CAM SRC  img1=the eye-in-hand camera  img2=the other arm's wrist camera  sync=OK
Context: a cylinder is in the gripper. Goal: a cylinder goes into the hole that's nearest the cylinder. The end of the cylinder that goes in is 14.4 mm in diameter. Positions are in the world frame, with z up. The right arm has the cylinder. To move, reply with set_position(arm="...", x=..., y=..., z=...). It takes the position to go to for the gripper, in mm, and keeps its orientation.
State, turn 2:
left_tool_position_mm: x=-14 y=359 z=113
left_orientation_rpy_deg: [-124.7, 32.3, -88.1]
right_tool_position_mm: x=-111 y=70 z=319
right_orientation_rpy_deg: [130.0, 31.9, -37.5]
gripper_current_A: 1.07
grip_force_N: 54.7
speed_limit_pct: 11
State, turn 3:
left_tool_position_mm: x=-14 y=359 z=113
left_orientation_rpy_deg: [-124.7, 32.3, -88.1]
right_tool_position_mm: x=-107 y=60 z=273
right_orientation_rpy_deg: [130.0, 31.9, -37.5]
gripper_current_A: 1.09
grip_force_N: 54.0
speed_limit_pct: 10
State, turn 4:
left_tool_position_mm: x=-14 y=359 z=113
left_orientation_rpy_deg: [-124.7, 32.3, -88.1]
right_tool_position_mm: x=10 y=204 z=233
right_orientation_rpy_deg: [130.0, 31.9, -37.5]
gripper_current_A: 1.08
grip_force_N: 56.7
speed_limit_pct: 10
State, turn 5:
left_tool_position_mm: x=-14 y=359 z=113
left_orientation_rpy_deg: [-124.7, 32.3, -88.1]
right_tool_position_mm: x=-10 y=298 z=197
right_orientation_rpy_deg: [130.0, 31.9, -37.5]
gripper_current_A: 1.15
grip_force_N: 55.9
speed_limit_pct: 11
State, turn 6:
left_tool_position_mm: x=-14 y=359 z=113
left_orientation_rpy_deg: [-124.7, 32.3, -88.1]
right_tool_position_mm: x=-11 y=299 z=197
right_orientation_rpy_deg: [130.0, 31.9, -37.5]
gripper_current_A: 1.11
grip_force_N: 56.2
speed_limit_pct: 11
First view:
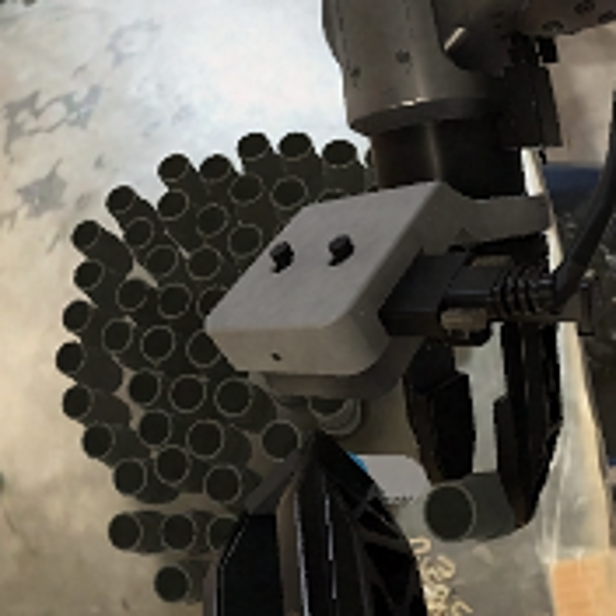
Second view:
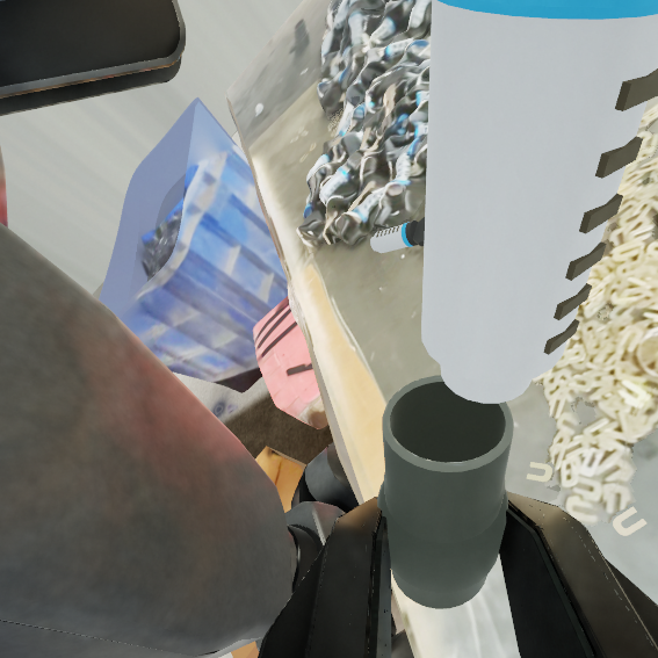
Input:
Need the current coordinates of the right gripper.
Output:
x=-11 y=299 z=197
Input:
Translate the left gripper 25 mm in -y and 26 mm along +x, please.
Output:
set_position(arm="left", x=12, y=334, z=113)
